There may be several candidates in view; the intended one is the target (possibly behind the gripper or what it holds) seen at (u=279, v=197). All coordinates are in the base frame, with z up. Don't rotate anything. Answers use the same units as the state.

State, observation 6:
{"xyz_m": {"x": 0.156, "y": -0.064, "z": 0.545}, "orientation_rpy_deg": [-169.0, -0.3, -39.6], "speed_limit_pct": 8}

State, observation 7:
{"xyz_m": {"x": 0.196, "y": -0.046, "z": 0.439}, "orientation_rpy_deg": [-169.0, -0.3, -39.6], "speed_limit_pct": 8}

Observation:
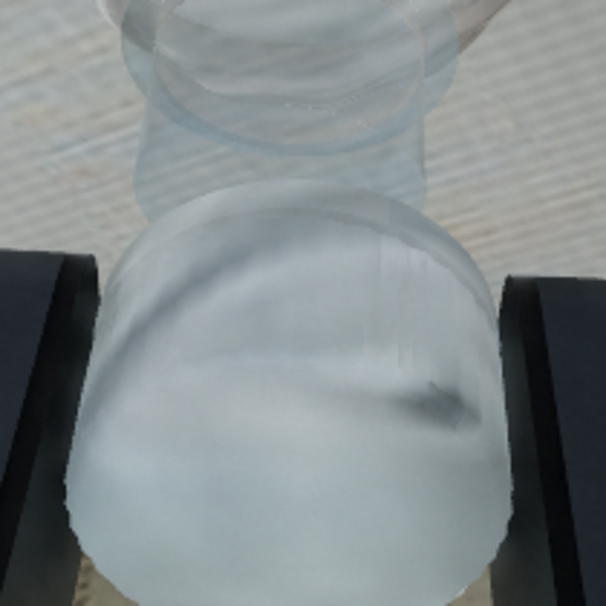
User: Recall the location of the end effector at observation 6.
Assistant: {"x": 0.156, "y": -0.064, "z": 0.545}
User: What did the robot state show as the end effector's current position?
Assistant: {"x": 0.196, "y": -0.046, "z": 0.439}
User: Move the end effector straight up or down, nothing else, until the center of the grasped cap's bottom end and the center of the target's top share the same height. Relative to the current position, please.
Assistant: {"x": 0.000, "y": 0.000, "z": -0.015}
